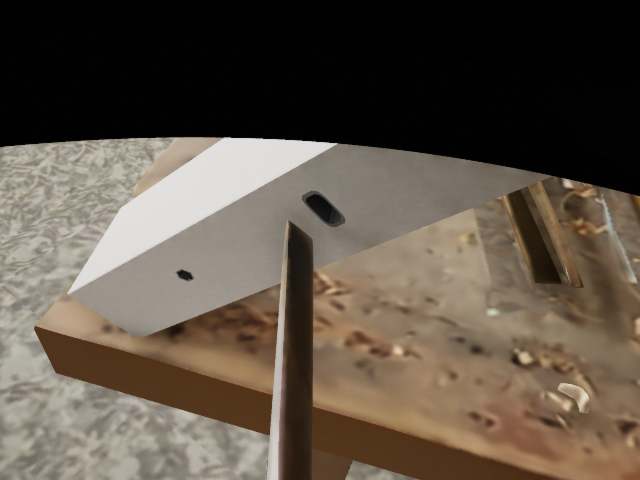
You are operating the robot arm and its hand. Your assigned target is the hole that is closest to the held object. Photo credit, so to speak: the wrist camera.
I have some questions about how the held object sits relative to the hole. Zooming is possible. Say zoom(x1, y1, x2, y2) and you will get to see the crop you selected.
zoom(160, 120, 380, 340)
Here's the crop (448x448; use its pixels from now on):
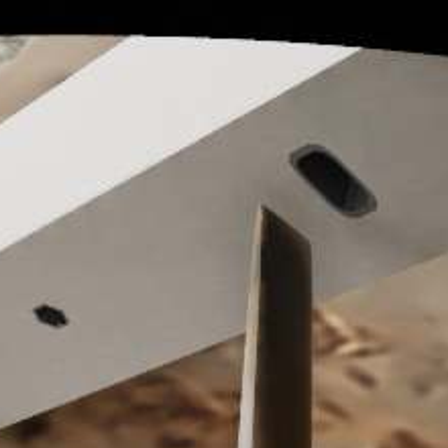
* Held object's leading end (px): (285, 223)
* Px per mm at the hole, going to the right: 8.2
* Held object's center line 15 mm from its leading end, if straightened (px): (255, 322)
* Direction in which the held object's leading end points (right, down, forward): [0.01, -0.75, 0.66]
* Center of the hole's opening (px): (333, 182)
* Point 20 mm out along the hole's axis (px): (299, 308)
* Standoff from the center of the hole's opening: 8 mm
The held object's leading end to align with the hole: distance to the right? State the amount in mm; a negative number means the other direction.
+4
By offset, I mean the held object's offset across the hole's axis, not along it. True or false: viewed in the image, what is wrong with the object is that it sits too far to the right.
False
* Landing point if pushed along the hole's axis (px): (299, 176)
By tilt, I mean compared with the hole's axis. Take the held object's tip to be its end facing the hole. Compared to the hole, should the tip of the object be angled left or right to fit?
Right.
